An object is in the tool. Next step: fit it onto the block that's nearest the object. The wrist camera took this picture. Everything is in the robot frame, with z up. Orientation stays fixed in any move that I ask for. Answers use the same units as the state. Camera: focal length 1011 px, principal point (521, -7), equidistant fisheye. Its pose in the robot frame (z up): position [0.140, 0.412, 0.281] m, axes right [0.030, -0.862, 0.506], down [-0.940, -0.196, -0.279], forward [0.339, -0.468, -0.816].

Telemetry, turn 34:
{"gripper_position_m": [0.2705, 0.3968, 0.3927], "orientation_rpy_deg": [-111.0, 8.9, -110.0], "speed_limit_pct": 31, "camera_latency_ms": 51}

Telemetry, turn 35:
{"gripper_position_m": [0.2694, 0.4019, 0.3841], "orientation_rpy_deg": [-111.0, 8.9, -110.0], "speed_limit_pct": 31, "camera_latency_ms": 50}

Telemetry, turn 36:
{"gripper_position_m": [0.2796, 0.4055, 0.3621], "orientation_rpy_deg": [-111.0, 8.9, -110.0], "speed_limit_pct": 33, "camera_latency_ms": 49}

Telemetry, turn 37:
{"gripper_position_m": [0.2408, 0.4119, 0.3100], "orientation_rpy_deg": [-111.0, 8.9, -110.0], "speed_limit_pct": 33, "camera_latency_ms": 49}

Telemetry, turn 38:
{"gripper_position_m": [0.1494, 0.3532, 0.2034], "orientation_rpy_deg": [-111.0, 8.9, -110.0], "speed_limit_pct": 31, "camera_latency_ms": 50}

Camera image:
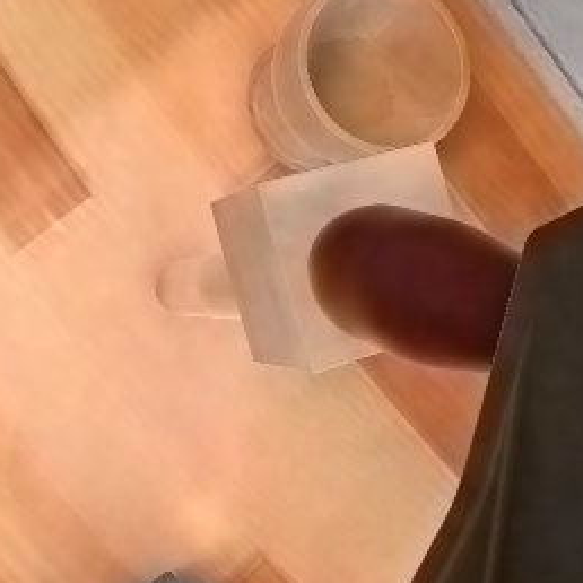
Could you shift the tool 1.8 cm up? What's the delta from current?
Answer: [0.0000, 0.0000, 0.0180]

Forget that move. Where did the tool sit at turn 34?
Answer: [0.2705, 0.3968, 0.3927]

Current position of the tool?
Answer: [0.1494, 0.3532, 0.2034]

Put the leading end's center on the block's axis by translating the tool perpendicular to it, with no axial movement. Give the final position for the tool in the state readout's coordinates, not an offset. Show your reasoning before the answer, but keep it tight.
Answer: Now at [0.1494, 0.3532, 0.2034]
Move by [0.0024, -0.0040, 0.0000]
x: 0.1494 + 0.0024 = 0.1518
y: 0.3532 - 0.0040 = 0.3492
z: 0.2034 + 0.0000 = 0.2034
Final answer: [0.1518, 0.3492, 0.2034]
